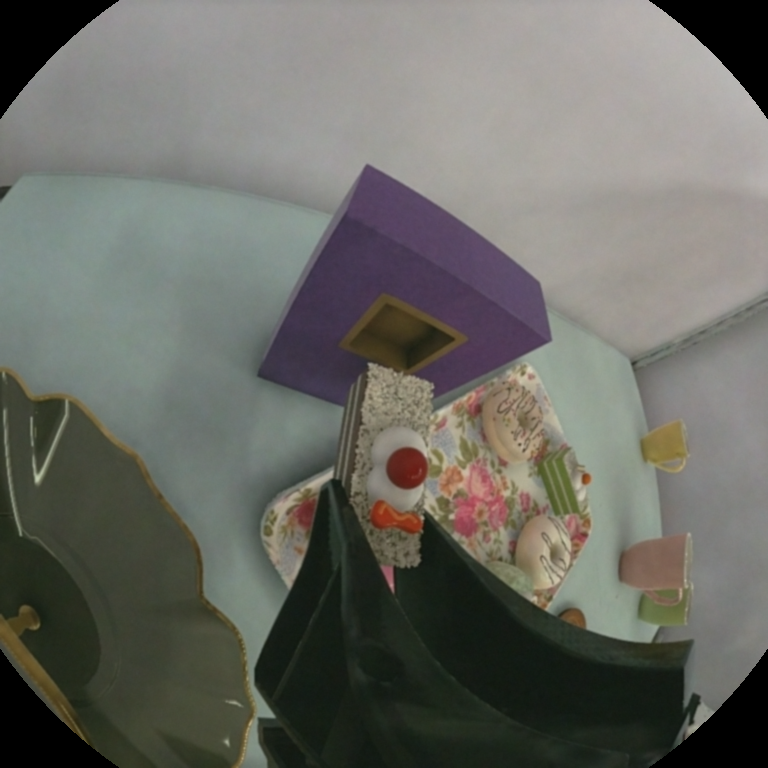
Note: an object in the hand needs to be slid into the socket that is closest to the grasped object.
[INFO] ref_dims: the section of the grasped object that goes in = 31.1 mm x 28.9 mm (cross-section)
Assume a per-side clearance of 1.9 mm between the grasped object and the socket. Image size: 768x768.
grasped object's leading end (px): (387, 385)
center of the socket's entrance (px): (399, 341)
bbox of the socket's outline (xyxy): [345, 302, 457, 370]
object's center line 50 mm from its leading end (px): (374, 504)
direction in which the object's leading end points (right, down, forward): [0.10, -0.88, 0.46]
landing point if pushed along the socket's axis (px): (391, 357)

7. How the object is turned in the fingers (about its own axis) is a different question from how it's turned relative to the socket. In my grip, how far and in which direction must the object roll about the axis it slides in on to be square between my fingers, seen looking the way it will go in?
7° clockwise

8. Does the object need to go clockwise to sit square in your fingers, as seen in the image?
Yes

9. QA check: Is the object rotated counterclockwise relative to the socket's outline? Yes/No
Yes

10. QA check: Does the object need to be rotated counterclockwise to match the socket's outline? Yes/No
No

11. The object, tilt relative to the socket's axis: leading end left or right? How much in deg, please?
left, 2°

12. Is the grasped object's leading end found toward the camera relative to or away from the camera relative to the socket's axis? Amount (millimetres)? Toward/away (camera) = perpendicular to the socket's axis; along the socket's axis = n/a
away, 13.9 mm

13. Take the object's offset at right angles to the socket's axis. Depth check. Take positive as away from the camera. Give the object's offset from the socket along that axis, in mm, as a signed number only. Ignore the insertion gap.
+13.9

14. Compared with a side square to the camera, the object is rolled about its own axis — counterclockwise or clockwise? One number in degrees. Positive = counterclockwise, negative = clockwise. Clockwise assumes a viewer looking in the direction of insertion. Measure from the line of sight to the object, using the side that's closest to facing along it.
-21
